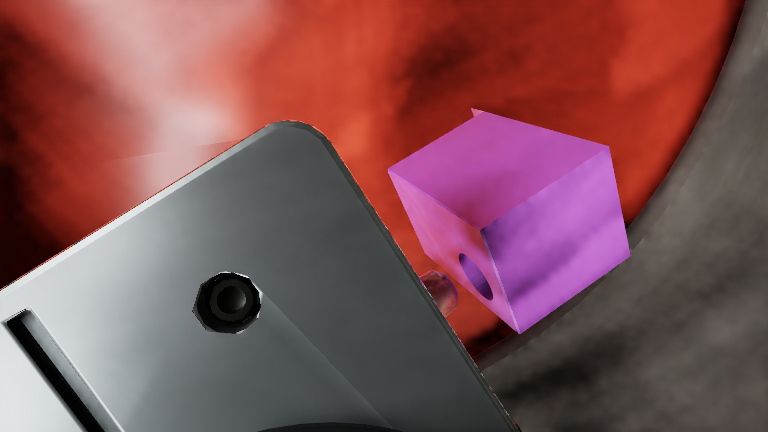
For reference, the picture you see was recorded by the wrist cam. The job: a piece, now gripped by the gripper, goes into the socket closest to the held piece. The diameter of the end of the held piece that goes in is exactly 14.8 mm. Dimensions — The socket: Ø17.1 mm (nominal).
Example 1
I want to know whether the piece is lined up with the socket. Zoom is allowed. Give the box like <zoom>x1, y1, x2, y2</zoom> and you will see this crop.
<zoom>410, 210, 540, 340</zoom>
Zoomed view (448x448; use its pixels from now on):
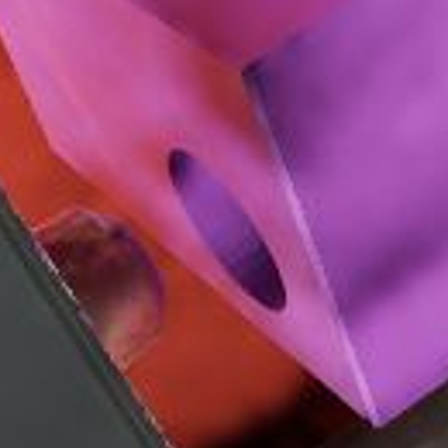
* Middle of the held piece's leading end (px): (144, 253)
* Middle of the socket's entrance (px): (225, 230)
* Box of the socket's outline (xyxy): [167, 148, 286, 312]
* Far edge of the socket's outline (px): (204, 243)
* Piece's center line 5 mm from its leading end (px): (97, 284)
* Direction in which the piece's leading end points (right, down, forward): [0.84, -0.52, 0.16]
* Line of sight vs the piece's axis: 79 deg
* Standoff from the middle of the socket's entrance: 8 mm
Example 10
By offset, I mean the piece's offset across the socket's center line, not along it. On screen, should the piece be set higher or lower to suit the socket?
lower
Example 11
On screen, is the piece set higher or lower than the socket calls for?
higher
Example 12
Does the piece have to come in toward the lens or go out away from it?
out
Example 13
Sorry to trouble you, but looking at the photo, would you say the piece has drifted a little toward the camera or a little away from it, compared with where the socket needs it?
toward
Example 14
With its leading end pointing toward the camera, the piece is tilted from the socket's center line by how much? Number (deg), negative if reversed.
1
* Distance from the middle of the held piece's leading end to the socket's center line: 3 mm
